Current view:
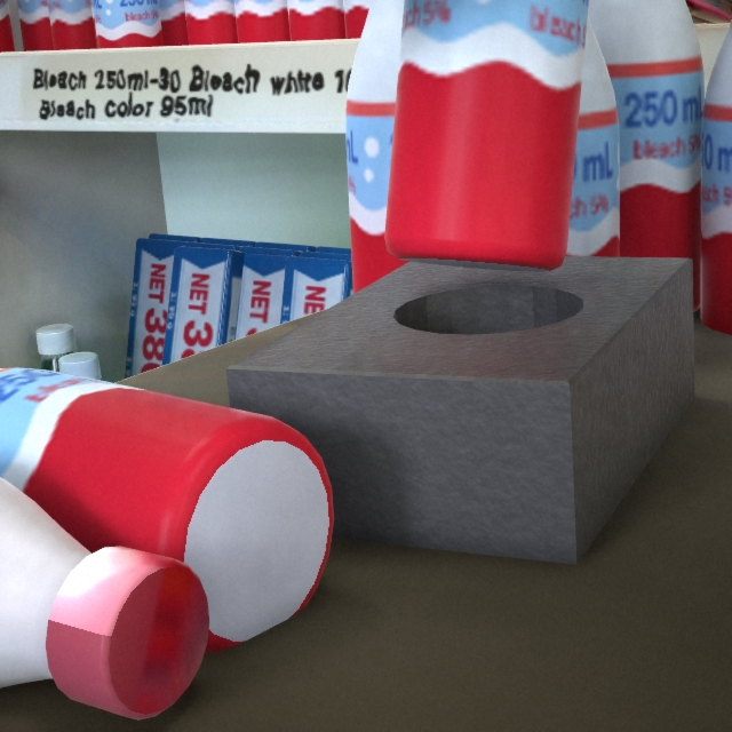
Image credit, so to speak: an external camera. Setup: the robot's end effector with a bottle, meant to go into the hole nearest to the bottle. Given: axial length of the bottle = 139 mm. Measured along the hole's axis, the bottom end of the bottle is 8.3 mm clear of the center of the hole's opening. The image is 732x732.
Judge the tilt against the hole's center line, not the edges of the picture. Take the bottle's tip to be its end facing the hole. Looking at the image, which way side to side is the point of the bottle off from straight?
Left
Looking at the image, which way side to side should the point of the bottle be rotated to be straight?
Right
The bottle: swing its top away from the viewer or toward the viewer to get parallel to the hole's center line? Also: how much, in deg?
toward, 15°
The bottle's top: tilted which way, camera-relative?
Away from the camera.
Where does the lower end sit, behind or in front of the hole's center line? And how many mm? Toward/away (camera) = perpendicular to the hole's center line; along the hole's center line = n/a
behind, 12.4 mm
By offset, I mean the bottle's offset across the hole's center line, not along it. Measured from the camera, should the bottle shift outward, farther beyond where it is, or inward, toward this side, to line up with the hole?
Inward
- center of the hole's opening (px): (488, 308)
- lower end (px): (474, 264)
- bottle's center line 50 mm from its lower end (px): (491, 63)
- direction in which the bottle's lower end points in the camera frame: [-0.08, 1.00, 0.03]
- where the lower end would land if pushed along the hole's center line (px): (475, 297)
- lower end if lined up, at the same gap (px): (486, 275)
